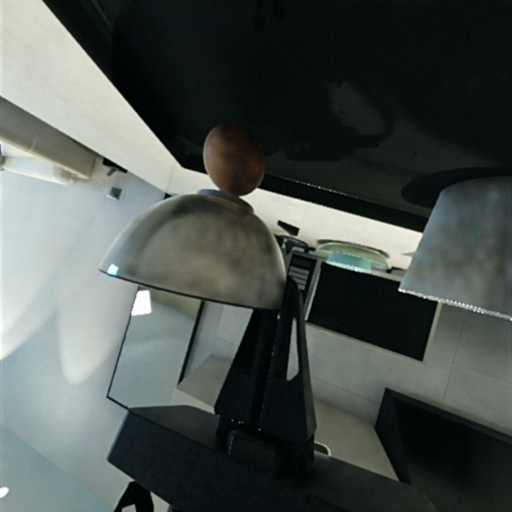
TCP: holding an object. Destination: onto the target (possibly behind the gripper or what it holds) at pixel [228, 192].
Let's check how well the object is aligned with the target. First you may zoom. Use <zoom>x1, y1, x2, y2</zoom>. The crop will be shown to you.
<zoom>150, 160, 290, 300</zoom>
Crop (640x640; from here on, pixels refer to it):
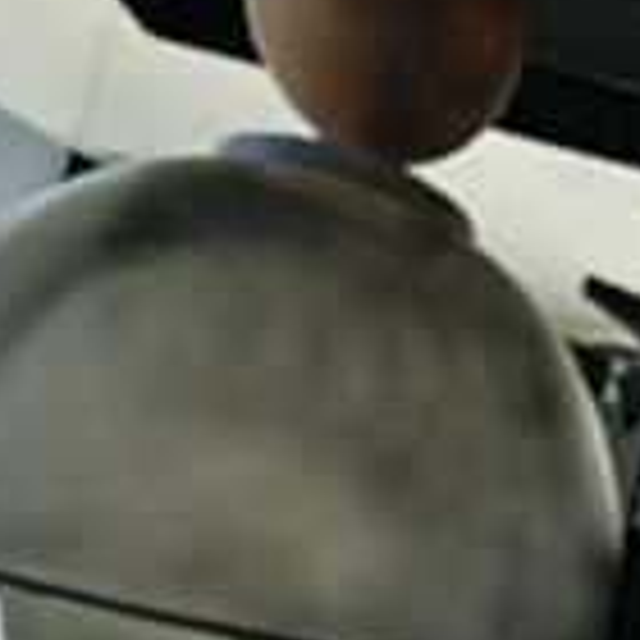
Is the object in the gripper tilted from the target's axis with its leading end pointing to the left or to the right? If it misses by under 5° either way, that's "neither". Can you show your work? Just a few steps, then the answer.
Leading end at [345, 207]
50 mm back along its center line: [263, 502]
If it were straight, that would be at [262, 500]
The difference has a component of 1.7 px to the right
At about 6.43 px/mm, that's 1.7 / 6.43 = 0.3 mm
Its tail end leans asin(0.3 / 50) = 0° that way
Answer: neither
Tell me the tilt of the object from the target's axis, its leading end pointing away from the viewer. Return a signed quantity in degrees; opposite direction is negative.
8
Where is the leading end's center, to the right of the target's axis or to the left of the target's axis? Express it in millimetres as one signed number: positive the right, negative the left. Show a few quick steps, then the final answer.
Leading end at [345, 207], target at [358, 148]
Gap along the axis ≈ 9.8 mm
Pushed straight on, it lands at [361, 149]
Its miss has a component of 4.1 px to the right
Scale that way ≈ 6.25 px/mm
Offset = 4.1 / 6.25 = 0.7 mm
Answer: 0.7
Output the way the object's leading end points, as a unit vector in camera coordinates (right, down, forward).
[0.23, -0.96, 0.15]
